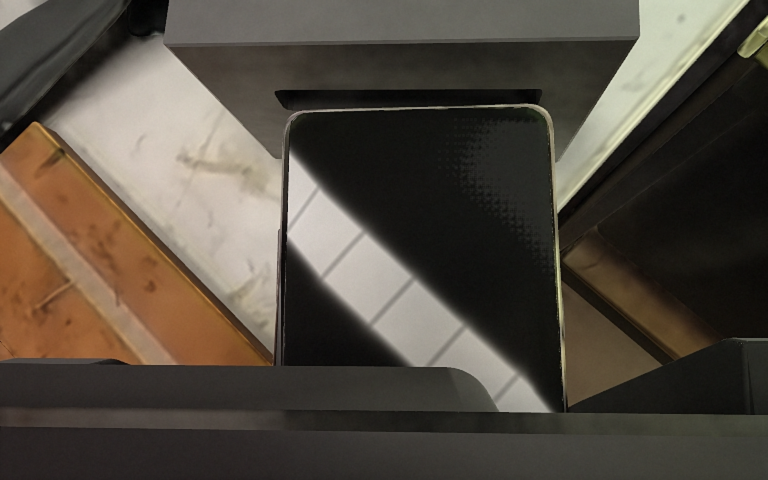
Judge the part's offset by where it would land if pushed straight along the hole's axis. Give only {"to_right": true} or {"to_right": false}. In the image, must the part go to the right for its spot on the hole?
{"to_right": false}

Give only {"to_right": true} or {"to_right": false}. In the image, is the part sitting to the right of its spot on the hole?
{"to_right": true}

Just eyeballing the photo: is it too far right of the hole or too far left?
It's too far right.

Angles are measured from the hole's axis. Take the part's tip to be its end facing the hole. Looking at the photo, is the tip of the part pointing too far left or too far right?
It's pointing too far left.

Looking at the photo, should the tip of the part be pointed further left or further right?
It should be pointed further right.

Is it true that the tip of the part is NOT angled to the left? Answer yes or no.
no

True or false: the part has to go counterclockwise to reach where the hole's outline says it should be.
True.

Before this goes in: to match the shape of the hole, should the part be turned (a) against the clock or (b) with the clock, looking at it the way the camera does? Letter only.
a

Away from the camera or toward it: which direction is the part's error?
Toward the camera.

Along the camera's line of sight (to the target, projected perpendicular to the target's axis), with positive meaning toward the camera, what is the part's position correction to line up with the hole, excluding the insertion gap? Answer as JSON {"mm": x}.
{"mm": -3}
